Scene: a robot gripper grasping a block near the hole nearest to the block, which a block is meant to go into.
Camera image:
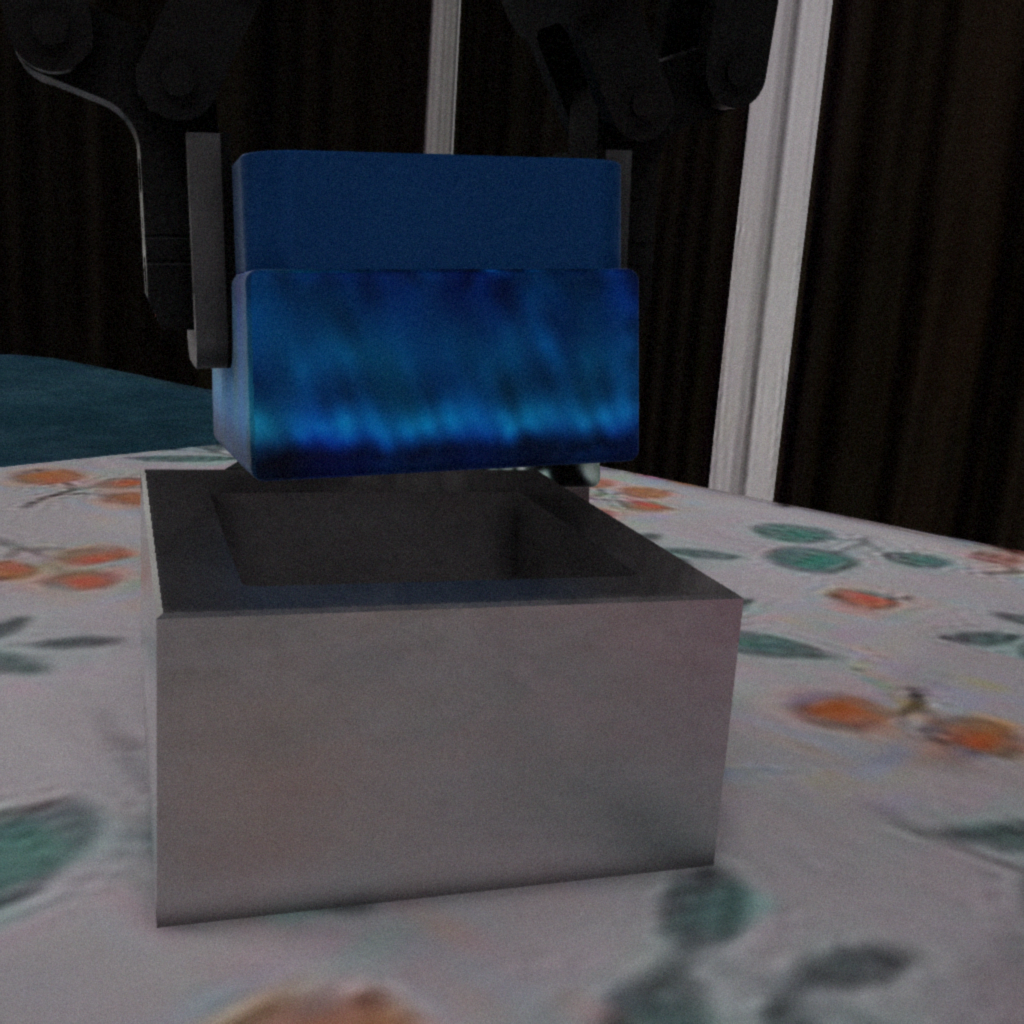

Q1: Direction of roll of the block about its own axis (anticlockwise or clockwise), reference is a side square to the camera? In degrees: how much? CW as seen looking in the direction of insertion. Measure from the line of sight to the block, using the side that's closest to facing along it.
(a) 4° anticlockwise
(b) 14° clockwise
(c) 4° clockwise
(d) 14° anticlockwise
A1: d
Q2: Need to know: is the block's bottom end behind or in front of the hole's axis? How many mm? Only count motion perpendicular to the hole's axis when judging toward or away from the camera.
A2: 1.0 mm behind
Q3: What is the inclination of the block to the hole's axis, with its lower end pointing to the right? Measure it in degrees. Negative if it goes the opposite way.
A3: 4
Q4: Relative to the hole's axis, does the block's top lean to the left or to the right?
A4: left
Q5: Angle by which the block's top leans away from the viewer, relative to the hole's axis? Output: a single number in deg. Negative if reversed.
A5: 4
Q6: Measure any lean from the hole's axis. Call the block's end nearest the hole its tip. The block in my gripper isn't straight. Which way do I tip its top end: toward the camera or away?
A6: Toward the camera.
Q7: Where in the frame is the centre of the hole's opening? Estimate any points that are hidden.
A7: [406, 530]
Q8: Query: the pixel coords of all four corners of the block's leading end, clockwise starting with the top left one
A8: [213, 442], [517, 428], [642, 461], [252, 484]
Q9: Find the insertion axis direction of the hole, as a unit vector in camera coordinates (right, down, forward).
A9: [-0.06, 0.97, 0.22]
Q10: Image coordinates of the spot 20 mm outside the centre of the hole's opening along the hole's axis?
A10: [411, 423]
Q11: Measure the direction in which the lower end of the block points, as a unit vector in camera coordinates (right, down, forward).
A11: [0.01, 0.99, 0.17]
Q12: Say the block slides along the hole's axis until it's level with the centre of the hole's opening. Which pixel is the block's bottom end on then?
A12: [405, 529]
